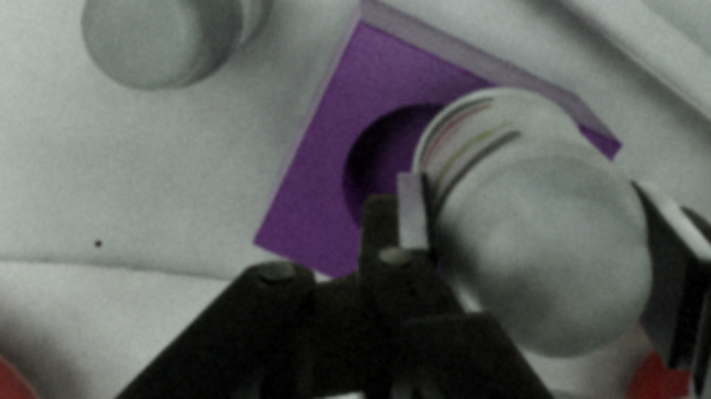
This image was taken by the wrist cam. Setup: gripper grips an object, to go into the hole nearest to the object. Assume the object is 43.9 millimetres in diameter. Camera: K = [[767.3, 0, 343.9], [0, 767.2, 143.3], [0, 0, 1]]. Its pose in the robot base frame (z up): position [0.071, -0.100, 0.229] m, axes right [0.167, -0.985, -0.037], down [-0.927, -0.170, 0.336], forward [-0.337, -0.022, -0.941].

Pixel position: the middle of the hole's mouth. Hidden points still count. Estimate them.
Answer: [425, 183]
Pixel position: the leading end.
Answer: [499, 173]
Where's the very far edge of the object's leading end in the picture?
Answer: [521, 252]
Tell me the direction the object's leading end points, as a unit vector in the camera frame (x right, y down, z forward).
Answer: [0.04, -0.22, 0.97]
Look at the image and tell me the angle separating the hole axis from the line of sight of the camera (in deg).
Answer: 23 degrees
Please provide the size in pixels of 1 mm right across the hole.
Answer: 3.7
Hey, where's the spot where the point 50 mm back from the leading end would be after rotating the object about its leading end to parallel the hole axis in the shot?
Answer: [539, 270]
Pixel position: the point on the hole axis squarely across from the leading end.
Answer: [428, 201]
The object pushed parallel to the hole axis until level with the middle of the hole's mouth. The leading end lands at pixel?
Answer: [492, 156]
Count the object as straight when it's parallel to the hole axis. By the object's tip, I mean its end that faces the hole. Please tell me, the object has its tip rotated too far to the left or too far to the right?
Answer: Too far to the left.
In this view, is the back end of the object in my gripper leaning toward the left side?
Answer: No
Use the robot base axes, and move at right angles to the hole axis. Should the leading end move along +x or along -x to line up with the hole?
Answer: -x
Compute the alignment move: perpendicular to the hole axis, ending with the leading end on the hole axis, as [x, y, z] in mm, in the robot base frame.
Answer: [-10.9, 15.8, 0.0]
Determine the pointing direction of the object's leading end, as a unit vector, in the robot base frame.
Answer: [-0.11, -0.02, -0.99]
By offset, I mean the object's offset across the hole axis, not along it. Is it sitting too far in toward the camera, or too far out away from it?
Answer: Too far in toward the camera
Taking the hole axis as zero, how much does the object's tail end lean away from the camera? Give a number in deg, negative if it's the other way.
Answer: -6
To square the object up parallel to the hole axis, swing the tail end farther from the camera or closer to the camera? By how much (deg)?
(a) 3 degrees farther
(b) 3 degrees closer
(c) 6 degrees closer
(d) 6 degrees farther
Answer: d
